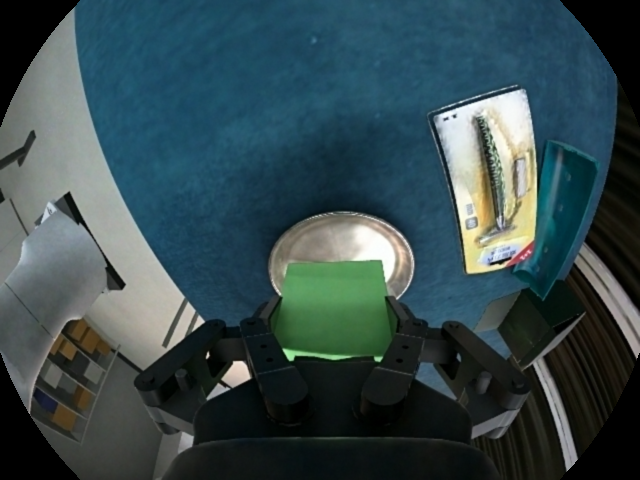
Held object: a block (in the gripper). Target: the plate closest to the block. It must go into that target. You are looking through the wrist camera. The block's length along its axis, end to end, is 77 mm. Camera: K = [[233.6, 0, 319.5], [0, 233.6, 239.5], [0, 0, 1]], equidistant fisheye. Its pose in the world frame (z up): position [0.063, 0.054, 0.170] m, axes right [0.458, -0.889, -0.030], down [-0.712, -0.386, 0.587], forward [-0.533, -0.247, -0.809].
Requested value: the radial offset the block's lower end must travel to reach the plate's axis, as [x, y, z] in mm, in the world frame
[-7.3, -12.0, 0.0]
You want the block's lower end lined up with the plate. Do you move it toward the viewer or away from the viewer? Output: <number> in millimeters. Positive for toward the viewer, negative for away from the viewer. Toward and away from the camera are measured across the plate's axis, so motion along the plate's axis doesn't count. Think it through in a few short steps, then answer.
Leading end at (335, 289), plate at (341, 277)
Gap along the axis ≈ 26.8 mm
Pushed straight in, it lands at (334, 267)
Its miss has a component of 9.8 px toward the viewer
Scale that way ≈ 0.78 px/mm
Offset = 9.8 / 0.78 = 12.6 mm
Answer: -12.6
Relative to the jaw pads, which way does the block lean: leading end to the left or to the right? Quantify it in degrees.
2° left
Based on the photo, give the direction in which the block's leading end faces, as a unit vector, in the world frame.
[-0.05, -0.01, -1.00]
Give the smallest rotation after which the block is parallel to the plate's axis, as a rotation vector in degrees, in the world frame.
[1, -3, 0]
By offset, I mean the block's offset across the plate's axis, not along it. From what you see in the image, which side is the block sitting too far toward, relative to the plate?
The left
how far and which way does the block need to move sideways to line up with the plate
6.3 mm right
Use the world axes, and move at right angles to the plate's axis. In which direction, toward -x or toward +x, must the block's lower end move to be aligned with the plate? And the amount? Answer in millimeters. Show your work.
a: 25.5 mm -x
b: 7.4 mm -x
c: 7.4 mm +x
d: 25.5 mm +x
Move to the right ≈ 6.3 mm, along [0.53, -0.85, 0.00]
Move away from the viewer ≈ 12.6 mm, along [-0.85, -0.53, 0.00]
x: 6.3 × 0.53 + 12.6 × -0.85 = -7.4 mm
Answer: b
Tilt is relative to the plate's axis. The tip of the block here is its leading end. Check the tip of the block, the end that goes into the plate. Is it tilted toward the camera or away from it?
Away from it
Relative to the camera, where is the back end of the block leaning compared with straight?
Toward the camera
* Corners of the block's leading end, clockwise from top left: (286, 262), (381, 258), (374, 311), (296, 313)
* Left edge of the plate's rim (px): (272, 279)
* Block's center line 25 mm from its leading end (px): (335, 313)
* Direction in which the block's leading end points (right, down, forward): [0.02, -0.54, 0.84]
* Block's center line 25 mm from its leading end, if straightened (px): (335, 314)
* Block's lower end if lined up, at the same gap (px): (342, 299)
